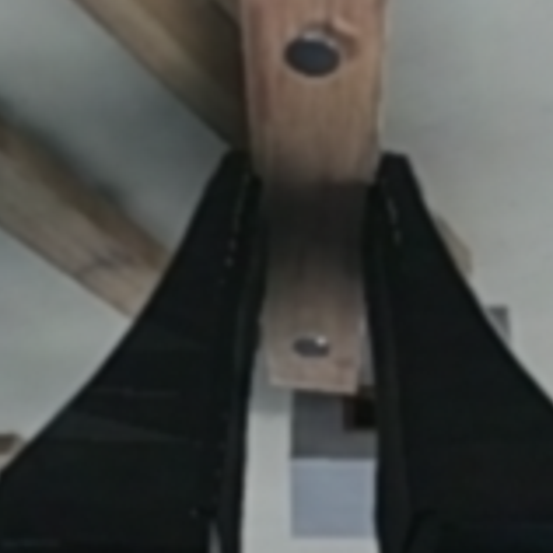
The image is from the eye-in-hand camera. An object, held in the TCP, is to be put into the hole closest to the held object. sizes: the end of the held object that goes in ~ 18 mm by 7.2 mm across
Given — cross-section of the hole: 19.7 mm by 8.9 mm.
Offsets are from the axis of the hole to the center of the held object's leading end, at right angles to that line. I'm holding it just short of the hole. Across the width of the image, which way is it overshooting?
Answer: To the left.

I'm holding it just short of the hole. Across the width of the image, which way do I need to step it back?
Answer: To the right.

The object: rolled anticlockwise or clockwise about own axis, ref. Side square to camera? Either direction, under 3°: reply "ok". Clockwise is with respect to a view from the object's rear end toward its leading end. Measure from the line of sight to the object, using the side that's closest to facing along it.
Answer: Clockwise

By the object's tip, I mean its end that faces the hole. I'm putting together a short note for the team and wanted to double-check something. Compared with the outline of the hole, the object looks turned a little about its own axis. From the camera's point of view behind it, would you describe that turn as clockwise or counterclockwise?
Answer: Clockwise

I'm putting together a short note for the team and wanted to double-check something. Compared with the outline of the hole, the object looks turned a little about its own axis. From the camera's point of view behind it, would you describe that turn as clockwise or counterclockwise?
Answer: Clockwise

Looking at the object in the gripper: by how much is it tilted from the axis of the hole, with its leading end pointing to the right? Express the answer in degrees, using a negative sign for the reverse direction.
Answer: 0.4

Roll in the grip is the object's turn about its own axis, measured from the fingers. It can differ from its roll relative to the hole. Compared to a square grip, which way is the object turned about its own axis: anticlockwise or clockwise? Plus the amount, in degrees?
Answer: Clockwise, 6.8°

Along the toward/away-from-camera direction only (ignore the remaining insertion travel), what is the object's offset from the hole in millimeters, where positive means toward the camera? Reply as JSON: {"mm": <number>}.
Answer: {"mm": -2.5}

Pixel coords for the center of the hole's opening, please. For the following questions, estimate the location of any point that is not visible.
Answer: (401, 408)

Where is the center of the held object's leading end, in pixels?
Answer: (313, 373)

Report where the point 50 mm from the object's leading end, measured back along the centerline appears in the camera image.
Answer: (313, 227)

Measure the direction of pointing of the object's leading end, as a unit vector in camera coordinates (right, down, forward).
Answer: [0.05, 0.61, 0.79]

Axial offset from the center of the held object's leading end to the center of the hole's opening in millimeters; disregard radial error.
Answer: 6.7 mm

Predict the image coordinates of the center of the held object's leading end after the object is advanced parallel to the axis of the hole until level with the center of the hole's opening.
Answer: (313, 388)
